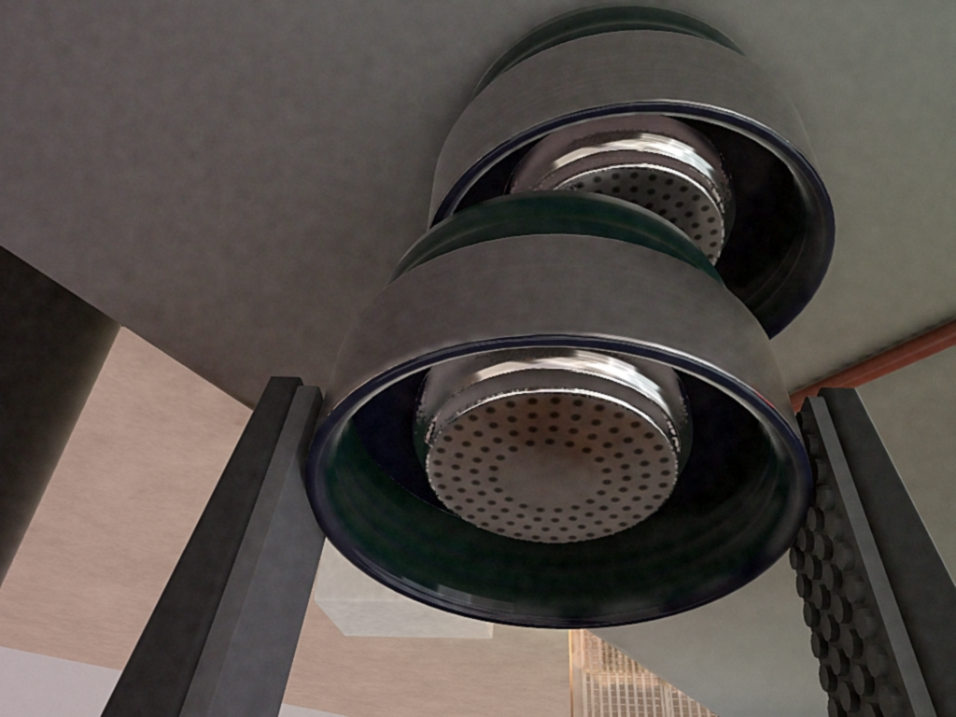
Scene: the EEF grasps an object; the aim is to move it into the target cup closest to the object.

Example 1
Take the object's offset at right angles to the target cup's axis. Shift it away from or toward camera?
Toward

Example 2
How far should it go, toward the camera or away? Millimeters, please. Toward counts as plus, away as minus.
+6.0 mm

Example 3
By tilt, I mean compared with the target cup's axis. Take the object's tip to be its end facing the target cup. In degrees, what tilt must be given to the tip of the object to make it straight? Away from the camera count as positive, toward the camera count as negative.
-8°

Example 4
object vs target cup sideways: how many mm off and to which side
12.7 mm, left

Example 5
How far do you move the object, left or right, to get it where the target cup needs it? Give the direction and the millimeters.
12.7 mm right
